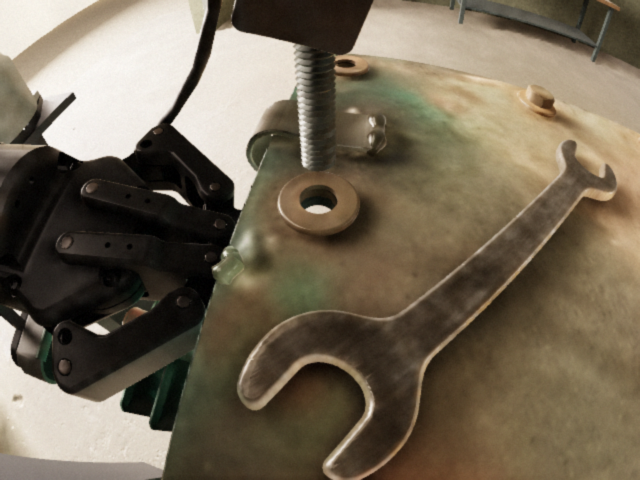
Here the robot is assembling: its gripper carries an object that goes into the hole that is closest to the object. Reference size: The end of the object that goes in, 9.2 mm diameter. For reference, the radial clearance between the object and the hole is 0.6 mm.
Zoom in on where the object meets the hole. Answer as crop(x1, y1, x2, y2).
crop(200, 10, 440, 250)
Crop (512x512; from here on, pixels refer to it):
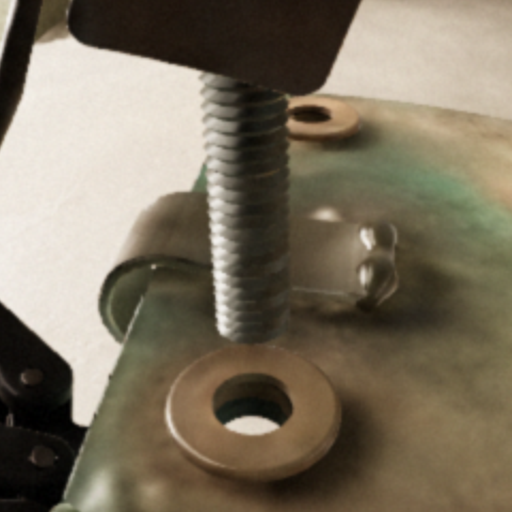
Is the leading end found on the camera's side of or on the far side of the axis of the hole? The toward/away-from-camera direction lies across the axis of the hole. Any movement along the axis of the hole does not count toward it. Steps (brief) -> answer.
Leading end at (253, 326), hole at (252, 402)
Gap along the axis ≈ 11.4 mm
Pushed straight in, it lands at (253, 388)
Its miss has a component of 14.3 px away from the camera
Scale that way ≈ 5.42 px/mm
Offset = 14.3 / 5.42 = 2.6 mm
=> far side
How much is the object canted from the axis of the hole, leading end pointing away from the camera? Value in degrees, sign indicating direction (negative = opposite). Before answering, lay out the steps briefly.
If it were straight, the object would be seen about 48° from end-on
It's seen about 53° from end-on
Its tail end leans 53 - 48 = 5° away from the camera, so its leading end points towards the camera
=> -5
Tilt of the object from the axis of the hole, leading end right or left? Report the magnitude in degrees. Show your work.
Leading end at (253, 326)
30 mm back along its center line: (244, 96)
If it were straight, that would be at (253, 105)
The difference has a component of 9.1 px left
At about 10.09 px/mm, that's 9.1 / 10.09 = 0.9 mm
Its tail end leans asin(0.9 / 30) = 2° that way, so its leading end points right
=> right, 2°
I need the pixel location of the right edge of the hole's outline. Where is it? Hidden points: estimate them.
(294, 402)
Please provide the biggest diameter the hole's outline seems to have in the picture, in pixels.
82 px
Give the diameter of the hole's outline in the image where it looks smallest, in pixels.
61 px
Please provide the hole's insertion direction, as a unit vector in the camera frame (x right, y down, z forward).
[0.00, 0.57, 0.82]
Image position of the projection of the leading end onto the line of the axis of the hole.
(252, 341)
